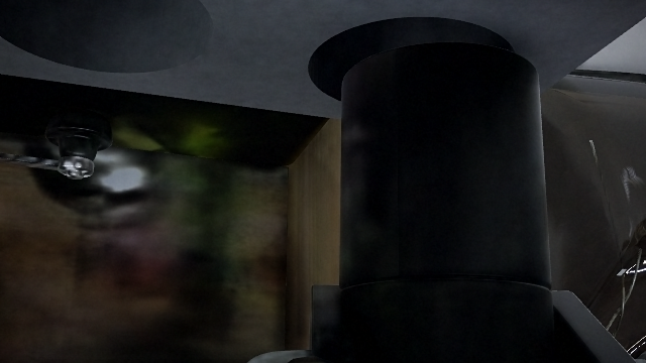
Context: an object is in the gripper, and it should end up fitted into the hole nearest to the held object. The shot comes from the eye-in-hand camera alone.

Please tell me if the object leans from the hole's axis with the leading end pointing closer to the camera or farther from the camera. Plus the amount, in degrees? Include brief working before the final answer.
If it were straight, the object would be seen about 64° from end-on
It's seen about 67° from end-on
Its rear end leans 67 - 64 = 3° farther from the camera, so its leading end points closer to the camera
Final answer: 3 degrees closer
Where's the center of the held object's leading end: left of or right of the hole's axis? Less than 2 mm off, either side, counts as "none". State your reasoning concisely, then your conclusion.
Leading end at (438, 83), hole at (410, 70)
Gap along the axis ≈ 3.9 mm
Pushed straight in, it lands at (437, 67)
Its miss has a component of 27.2 px right
Scale that way ≈ 4.5 px/mm
Offset = 27.2 / 4.5 = 6.0 mm
Final answer: Right
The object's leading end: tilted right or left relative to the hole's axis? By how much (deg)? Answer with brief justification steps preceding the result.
Leading end at (438, 83)
50 mm back along its center line: (444, 310)
If it were straight, that would be at (447, 308)
The difference has a component of 3.3 px left
At about 4.99 px/mm, that's 3.3 / 4.99 = 0.7 mm
Its rear end leans asin(0.7 / 50) = 1° that way, so its leading end points right
Final answer: 1 degree right
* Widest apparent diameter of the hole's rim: 209 px
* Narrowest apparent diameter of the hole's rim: 94 px
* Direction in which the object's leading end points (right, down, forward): [0.02, -0.96, 0.27]
